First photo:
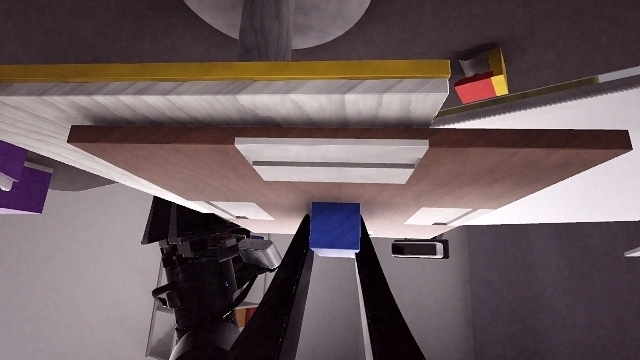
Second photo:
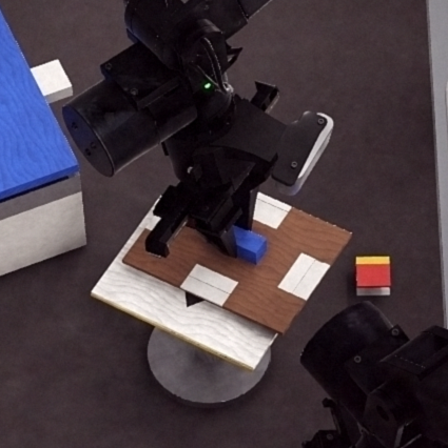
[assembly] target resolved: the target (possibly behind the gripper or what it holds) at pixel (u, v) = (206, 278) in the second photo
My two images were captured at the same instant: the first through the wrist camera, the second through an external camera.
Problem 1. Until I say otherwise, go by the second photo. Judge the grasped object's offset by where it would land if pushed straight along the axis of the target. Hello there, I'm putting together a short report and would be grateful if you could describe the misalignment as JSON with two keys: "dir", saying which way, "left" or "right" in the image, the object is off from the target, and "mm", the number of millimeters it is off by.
{"dir": "right", "mm": 23.5}

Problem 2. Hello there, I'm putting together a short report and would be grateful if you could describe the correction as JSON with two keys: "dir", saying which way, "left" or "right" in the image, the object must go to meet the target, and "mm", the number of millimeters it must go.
{"dir": "left", "mm": 23.5}

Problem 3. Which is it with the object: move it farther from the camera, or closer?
Move it closer to the camera, 23.2 mm.

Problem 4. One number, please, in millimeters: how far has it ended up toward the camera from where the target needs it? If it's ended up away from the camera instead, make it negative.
-23.2 mm

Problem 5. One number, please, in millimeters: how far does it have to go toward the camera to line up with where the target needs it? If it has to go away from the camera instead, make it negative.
+23.2 mm
